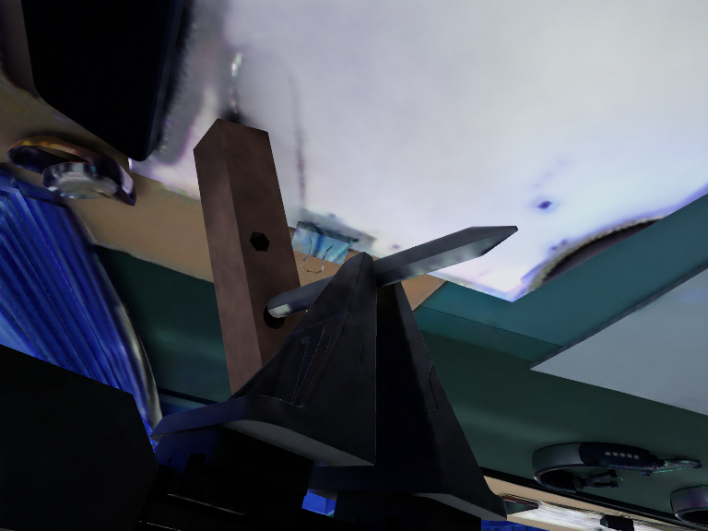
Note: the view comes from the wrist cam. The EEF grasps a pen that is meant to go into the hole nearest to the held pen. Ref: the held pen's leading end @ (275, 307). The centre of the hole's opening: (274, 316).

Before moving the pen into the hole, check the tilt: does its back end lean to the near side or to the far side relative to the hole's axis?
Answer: Near side
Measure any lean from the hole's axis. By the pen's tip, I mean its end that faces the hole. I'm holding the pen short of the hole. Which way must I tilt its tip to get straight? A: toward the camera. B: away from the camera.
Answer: A
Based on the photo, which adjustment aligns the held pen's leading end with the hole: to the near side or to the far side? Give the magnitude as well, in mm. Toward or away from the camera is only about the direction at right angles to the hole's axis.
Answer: 2 mm to the near side
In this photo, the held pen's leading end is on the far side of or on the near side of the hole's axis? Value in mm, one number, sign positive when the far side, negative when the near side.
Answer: 2
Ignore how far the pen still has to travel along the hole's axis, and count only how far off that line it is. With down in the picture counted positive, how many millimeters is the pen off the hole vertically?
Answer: -3 mm
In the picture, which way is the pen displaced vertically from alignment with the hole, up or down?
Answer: Up
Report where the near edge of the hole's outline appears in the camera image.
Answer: (264, 321)
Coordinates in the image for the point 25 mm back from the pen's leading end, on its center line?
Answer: (305, 297)
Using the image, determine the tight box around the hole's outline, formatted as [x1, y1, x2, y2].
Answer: [263, 304, 285, 329]
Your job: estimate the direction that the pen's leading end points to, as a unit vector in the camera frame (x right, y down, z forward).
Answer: [-0.63, 0.24, 0.74]
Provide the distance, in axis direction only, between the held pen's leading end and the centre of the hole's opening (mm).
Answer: 1
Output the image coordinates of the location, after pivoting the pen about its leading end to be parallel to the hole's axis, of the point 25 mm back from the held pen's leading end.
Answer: (307, 290)
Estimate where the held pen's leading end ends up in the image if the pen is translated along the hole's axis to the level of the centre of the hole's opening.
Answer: (274, 308)
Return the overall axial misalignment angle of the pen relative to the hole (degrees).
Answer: 8
